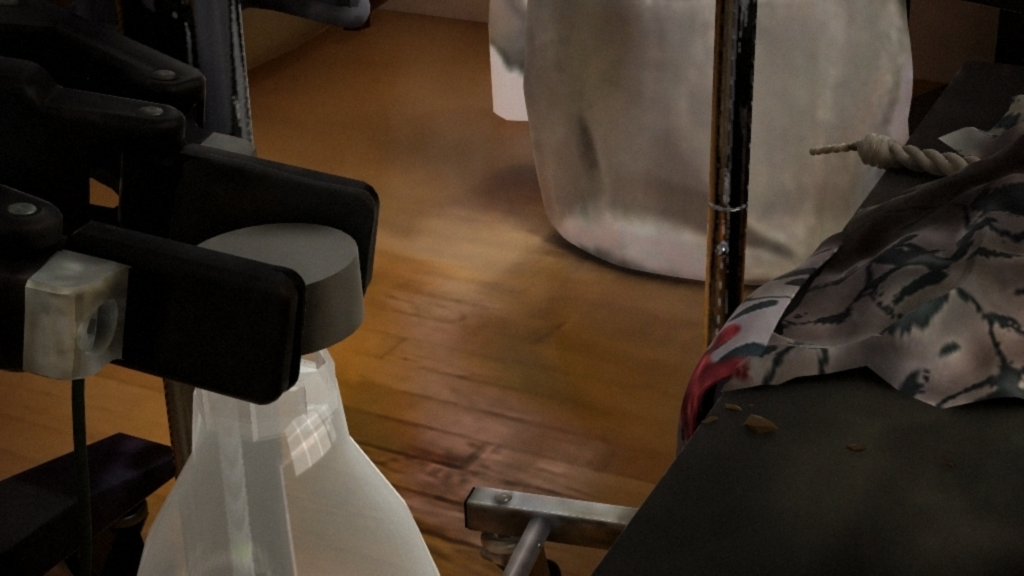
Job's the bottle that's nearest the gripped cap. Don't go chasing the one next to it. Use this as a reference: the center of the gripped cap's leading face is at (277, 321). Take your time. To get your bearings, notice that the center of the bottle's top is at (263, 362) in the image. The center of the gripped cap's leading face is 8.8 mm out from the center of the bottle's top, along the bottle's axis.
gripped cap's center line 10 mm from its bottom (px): (270, 267)
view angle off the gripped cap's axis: 66 degrees
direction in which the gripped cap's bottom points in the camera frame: [0.06, 0.91, 0.41]
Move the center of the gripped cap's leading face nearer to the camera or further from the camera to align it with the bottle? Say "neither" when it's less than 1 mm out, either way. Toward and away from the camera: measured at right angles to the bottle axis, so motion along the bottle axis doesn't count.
further
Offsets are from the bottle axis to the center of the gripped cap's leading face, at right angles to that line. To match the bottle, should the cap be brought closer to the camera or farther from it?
Farther
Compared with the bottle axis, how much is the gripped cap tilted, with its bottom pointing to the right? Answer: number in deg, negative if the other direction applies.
2
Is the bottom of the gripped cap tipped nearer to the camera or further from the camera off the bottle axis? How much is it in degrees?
nearer, 1 degree
